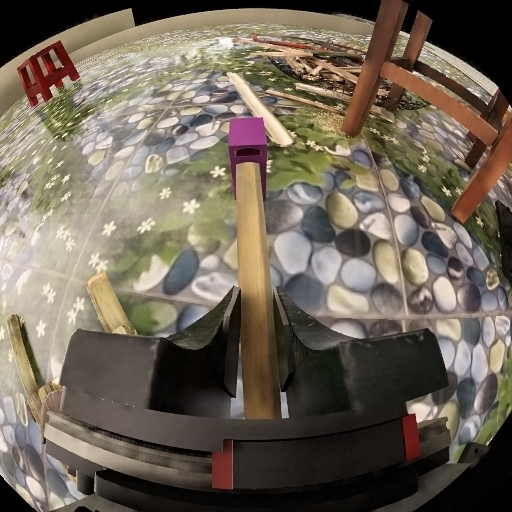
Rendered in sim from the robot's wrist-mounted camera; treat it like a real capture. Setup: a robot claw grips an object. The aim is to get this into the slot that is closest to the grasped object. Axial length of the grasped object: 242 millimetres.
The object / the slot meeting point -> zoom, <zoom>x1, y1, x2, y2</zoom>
<zoom>190, 110, 300, 220</zoom>
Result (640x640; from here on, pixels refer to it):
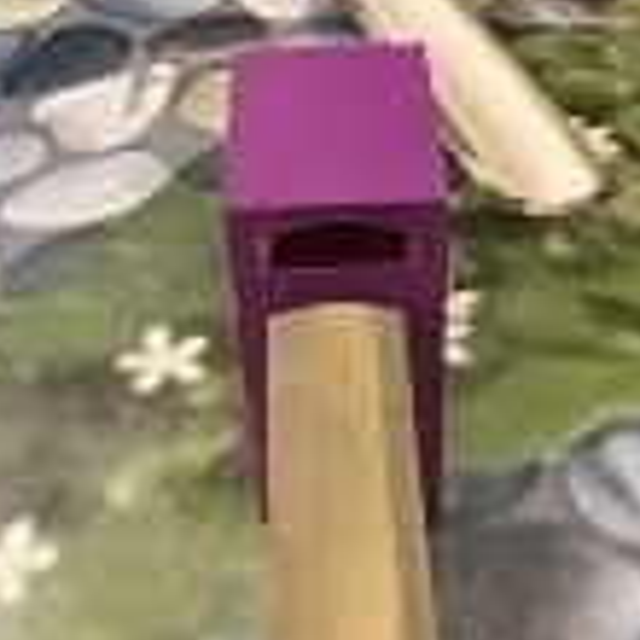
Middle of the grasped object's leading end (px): (335, 319)
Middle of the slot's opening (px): (337, 244)
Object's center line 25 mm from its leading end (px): (341, 424)
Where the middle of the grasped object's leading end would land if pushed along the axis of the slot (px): (332, 261)

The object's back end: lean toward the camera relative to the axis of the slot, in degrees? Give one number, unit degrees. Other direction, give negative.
0

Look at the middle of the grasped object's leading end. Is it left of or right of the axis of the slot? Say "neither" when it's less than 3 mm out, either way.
neither

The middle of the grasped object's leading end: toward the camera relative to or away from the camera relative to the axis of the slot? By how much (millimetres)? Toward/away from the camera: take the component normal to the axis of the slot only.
3.8 mm away

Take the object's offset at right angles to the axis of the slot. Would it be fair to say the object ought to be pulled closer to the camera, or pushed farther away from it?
pulled
